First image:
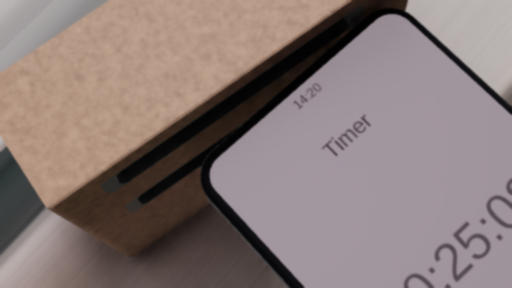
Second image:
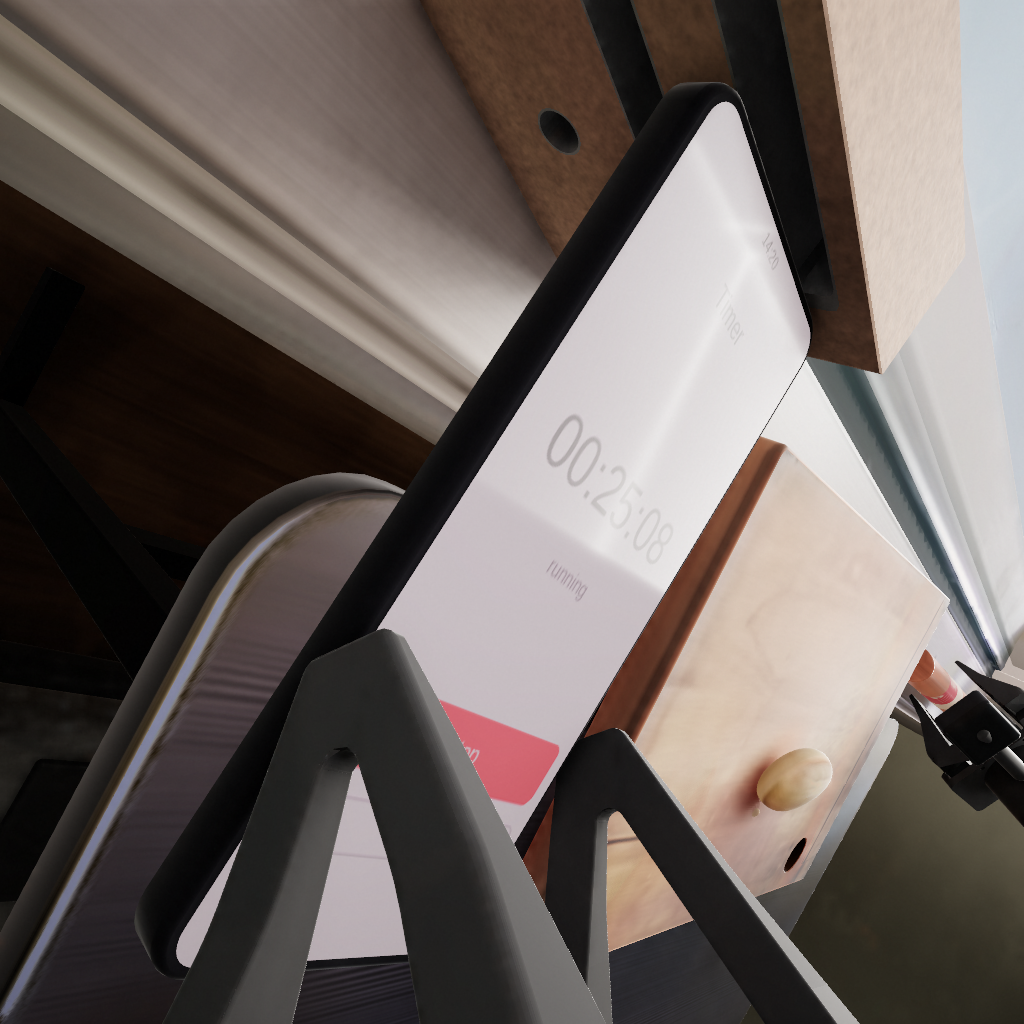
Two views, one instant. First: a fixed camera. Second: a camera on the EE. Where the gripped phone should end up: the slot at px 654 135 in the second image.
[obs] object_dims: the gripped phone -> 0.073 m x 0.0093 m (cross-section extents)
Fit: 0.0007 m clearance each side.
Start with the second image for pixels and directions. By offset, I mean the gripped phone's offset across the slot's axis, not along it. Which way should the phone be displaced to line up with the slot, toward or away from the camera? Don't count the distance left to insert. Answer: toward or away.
away
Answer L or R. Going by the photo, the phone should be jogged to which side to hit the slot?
L
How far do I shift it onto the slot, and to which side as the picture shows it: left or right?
27 mm to the left
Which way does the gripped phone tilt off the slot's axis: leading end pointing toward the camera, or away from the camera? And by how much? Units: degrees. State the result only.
Toward, 4°
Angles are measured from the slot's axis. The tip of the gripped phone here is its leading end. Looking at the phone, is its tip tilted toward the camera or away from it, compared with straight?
toward
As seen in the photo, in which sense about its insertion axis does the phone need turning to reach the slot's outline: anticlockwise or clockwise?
anticlockwise
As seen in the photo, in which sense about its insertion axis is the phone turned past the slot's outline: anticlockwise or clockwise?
clockwise
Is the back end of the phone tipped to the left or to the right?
right
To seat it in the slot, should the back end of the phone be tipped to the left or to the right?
left
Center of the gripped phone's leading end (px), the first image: [291, 86]
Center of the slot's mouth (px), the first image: [244, 128]
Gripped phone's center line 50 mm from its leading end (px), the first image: [426, 222]
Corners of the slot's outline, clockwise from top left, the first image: [136, 198], [347, 51], [345, 64], [143, 205]
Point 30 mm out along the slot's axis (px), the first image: [305, 210]
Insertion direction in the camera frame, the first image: [-0.58, -0.78, 0.25]
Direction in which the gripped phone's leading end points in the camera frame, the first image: [-0.67, -0.70, 0.26]
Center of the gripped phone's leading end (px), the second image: [764, 221]
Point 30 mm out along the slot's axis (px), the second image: [565, 242]
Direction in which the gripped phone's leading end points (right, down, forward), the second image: [0.53, -0.84, 0.10]
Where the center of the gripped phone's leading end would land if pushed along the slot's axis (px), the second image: [777, 203]
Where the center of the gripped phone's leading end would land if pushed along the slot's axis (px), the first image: [280, 72]
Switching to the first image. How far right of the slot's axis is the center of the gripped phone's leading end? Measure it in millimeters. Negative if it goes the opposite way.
17
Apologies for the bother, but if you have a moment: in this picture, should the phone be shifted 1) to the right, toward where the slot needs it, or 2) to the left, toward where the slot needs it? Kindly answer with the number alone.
2
